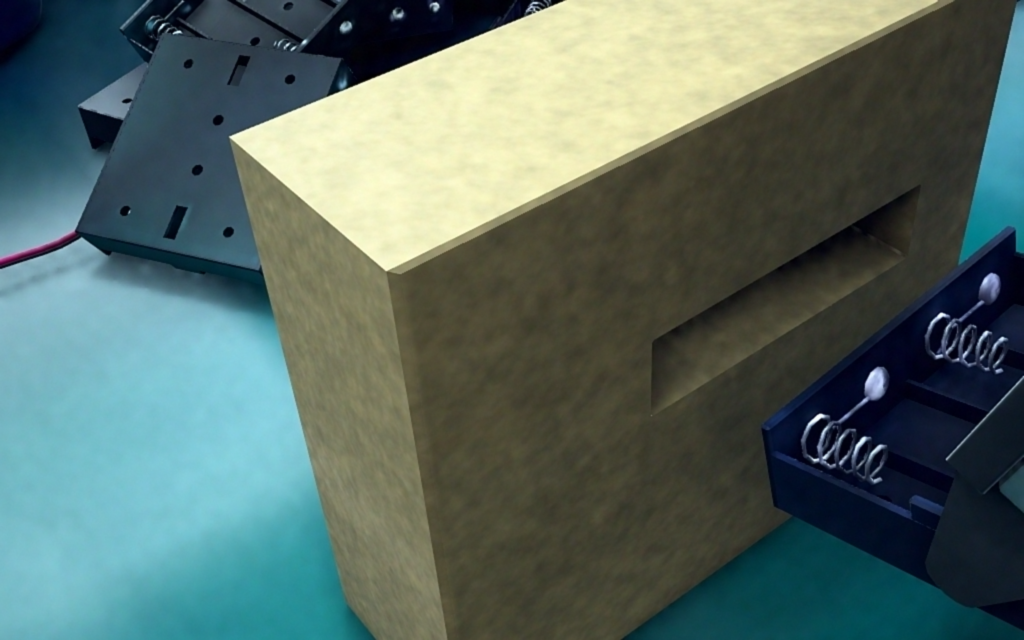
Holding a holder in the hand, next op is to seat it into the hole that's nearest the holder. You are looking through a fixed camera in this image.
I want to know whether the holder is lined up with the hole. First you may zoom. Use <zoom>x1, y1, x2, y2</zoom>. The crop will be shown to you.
<zoom>414, 0, 1024, 610</zoom>
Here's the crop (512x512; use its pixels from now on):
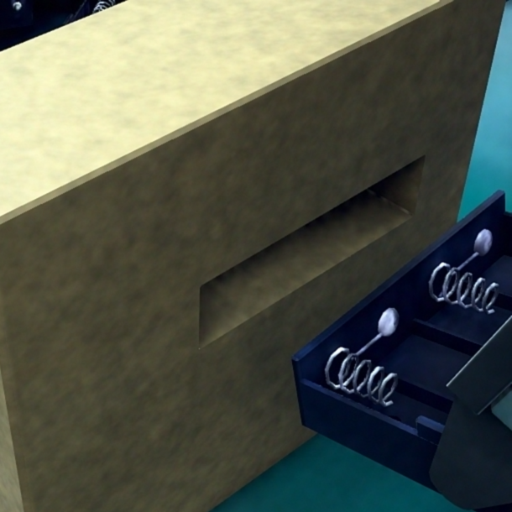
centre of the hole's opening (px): x=317, y=247
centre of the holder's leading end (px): x=401, y=299
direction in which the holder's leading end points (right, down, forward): [-0.62, -0.28, 0.73]
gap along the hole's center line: 21 mm
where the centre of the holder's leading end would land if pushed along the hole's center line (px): x=316, y=246
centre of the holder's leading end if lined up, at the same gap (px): x=401, y=301

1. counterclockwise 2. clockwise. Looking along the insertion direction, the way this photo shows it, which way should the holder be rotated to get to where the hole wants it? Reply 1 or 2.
2

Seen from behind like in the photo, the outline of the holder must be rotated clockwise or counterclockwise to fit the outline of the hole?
clockwise

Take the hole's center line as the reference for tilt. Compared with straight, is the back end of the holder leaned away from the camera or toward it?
Toward the camera

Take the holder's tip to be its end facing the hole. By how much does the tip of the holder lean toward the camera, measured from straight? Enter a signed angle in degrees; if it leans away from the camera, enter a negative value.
-7°

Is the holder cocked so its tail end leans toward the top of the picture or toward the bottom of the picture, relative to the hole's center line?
up

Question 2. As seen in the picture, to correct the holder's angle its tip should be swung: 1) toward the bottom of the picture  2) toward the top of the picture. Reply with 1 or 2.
2

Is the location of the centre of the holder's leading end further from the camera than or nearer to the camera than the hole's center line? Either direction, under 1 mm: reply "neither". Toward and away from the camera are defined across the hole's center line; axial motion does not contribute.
neither
